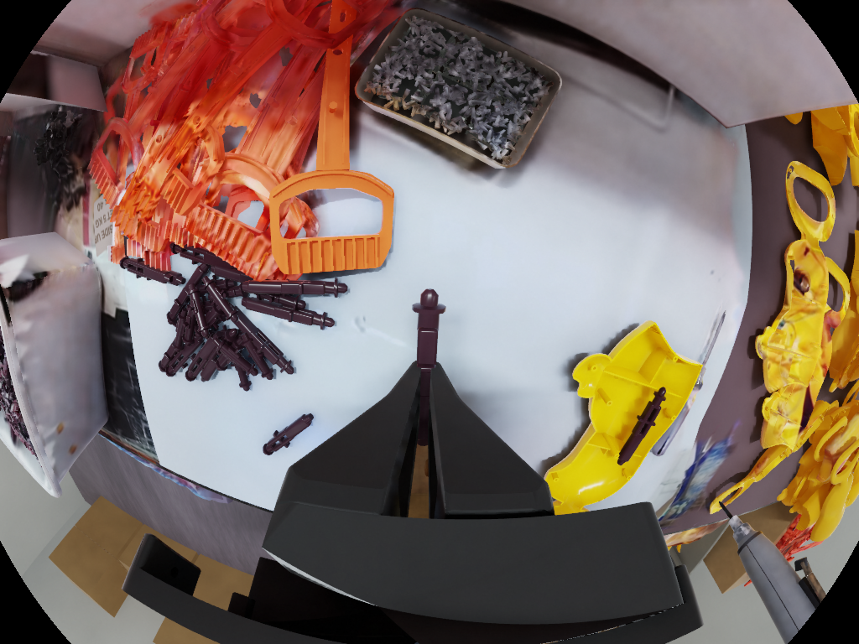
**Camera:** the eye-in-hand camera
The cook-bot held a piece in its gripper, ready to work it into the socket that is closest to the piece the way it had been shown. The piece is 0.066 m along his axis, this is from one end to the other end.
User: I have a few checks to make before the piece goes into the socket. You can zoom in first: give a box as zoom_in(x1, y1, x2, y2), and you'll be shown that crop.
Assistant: zoom_in(340, 360, 500, 520)
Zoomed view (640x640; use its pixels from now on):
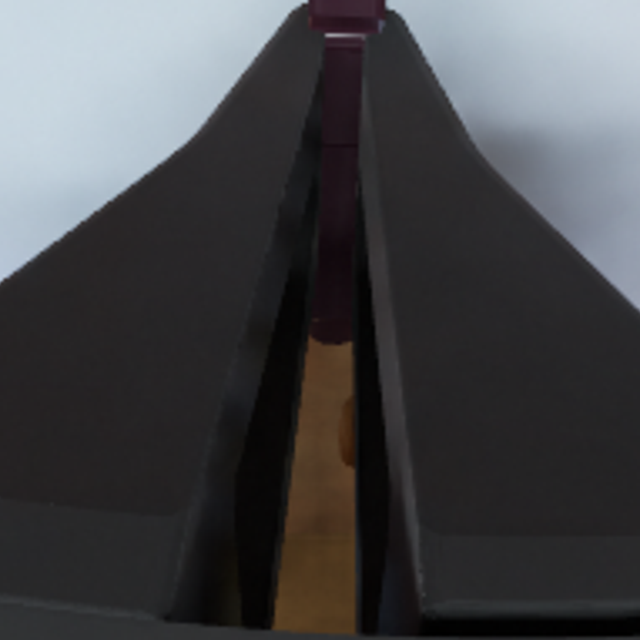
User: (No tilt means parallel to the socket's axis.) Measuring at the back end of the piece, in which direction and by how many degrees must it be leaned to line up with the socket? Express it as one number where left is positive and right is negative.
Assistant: +6°
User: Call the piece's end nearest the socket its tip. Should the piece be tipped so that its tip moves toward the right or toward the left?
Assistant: Its tip should move toward the right.
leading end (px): (333, 330)
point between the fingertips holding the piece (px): (345, 56)
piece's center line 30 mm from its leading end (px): (343, 88)
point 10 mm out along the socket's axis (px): (380, 363)
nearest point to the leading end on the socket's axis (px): (377, 329)
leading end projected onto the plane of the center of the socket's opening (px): (342, 431)
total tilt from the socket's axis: 6°
